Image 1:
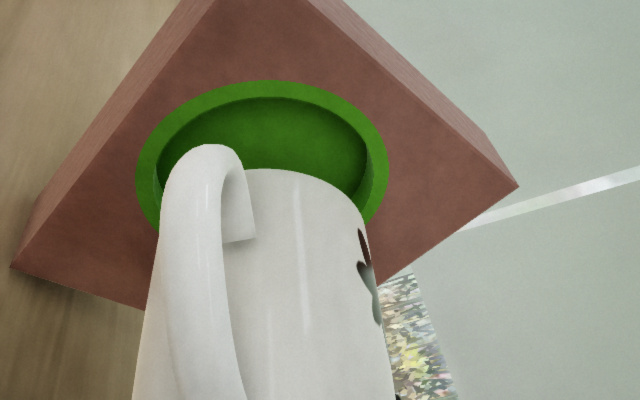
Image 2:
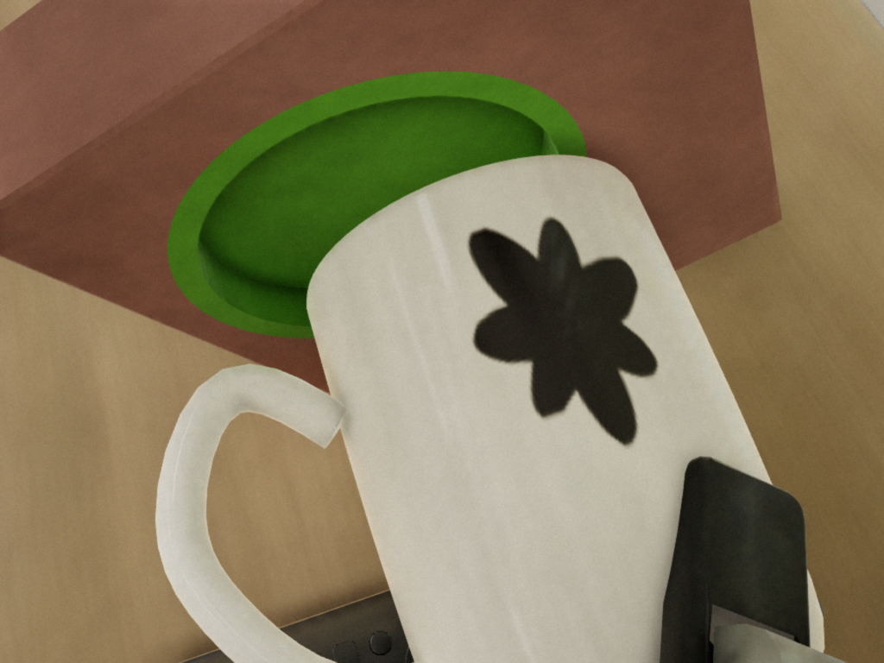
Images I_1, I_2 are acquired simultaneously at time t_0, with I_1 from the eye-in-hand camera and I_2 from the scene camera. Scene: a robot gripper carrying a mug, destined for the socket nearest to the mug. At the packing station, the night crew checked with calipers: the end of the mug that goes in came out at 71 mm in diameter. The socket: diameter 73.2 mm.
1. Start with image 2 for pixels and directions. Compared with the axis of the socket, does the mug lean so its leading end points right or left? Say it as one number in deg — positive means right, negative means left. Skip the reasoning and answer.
-1
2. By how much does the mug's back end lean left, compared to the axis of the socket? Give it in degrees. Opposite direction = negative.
-1
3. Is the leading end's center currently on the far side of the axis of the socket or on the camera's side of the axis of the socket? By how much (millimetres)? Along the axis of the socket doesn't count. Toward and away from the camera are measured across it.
11.3 mm to the far side
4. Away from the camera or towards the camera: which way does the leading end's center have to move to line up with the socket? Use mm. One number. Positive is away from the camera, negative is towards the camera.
-11.3
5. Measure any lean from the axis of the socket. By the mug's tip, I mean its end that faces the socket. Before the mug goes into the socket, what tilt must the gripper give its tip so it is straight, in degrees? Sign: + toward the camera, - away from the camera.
-5°
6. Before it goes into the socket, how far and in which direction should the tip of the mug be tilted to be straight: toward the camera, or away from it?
5° away from the camera
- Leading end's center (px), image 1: (265, 240)
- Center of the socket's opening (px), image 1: (267, 190)
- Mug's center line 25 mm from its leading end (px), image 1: (265, 301)
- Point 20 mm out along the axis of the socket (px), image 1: (271, 234)
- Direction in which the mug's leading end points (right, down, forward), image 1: [-0.08, -0.73, 0.68]
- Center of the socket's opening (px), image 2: (387, 231)
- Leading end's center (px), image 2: (471, 258)
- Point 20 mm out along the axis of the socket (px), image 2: (414, 316)
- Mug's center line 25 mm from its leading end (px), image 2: (512, 366)
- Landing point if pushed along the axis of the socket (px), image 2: (463, 235)
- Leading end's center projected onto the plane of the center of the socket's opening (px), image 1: (263, 227)
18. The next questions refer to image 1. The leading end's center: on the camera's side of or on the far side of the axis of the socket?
Far side
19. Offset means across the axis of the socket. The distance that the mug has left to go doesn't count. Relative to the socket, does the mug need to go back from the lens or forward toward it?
Forward toward the lens, 18.1 mm.
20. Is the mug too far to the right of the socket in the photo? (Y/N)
N
